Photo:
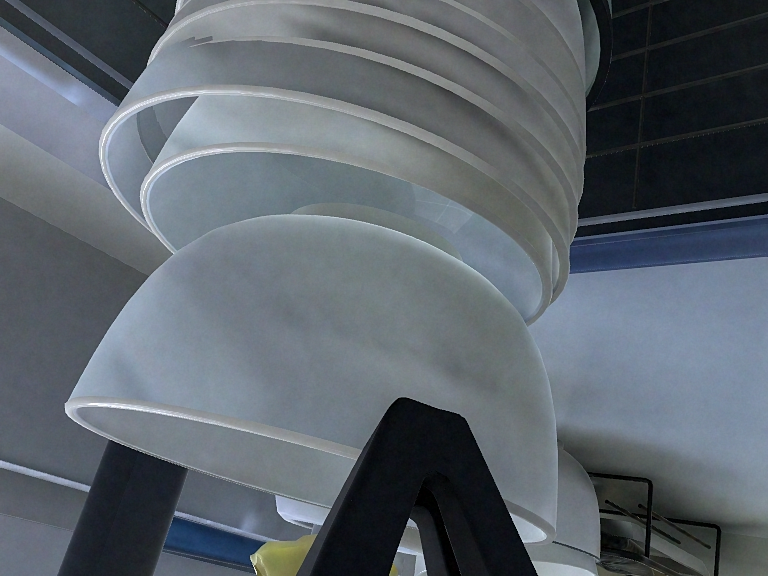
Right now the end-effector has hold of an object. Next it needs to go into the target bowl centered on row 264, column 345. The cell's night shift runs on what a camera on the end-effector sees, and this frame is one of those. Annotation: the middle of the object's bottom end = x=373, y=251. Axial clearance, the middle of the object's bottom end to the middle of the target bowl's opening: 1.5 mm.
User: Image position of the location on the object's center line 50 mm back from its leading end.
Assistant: x=323, y=433
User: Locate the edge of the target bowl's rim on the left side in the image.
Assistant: x=153, y=210
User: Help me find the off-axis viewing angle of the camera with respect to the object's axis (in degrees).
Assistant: 66 degrees
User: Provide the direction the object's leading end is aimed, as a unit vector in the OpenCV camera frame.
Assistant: [0.24, -0.90, 0.37]
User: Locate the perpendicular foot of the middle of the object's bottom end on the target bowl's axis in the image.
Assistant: x=343, y=269
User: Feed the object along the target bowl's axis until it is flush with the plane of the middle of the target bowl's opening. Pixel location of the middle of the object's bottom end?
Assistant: x=374, y=246
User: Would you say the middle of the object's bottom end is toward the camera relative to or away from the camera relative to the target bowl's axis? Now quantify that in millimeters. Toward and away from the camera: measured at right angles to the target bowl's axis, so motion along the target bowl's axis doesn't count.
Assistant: Toward, 18.2 mm
